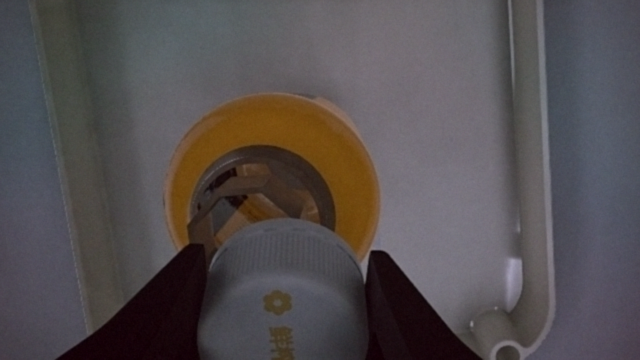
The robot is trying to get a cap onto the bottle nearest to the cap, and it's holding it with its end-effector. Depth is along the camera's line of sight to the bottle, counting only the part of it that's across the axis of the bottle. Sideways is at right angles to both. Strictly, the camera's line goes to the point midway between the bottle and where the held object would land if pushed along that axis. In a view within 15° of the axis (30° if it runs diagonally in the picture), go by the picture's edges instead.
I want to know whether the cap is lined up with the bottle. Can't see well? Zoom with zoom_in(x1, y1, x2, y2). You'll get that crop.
zoom_in(70, 30, 400, 360)
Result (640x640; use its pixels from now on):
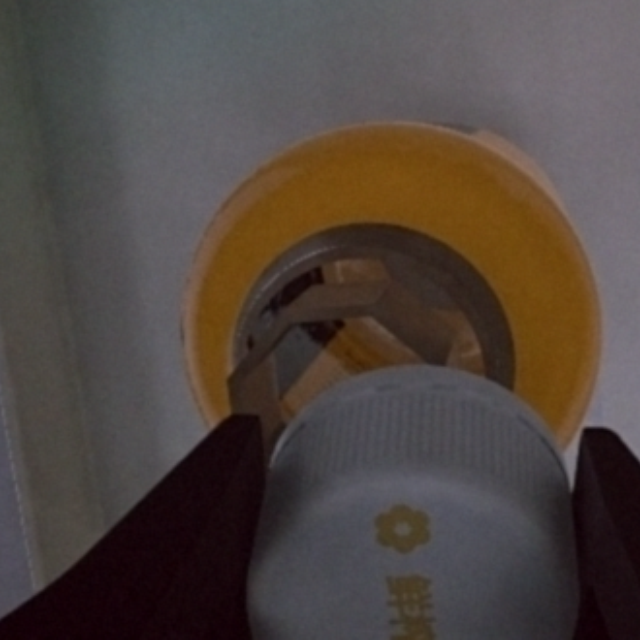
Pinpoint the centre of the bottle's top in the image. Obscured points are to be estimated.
[340, 415]
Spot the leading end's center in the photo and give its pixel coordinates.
[419, 495]
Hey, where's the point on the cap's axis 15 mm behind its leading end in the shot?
[414, 588]
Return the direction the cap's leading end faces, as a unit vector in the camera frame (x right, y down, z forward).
[-0.02, -0.42, 0.91]
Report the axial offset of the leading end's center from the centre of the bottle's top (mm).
6.6 mm
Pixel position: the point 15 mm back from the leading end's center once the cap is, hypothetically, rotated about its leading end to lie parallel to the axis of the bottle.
[401, 552]
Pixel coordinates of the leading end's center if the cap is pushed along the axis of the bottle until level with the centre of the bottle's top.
[425, 474]
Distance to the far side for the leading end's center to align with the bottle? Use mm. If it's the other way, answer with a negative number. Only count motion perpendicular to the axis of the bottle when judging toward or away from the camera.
-2.1
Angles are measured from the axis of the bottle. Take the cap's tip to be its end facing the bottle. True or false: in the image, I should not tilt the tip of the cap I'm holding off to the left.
True
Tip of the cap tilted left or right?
Left
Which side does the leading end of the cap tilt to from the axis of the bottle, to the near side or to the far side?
near side
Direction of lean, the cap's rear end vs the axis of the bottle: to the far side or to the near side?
far side
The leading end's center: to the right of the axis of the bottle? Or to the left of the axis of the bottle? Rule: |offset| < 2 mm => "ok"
right
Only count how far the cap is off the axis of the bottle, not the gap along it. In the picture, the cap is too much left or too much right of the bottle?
Too much right
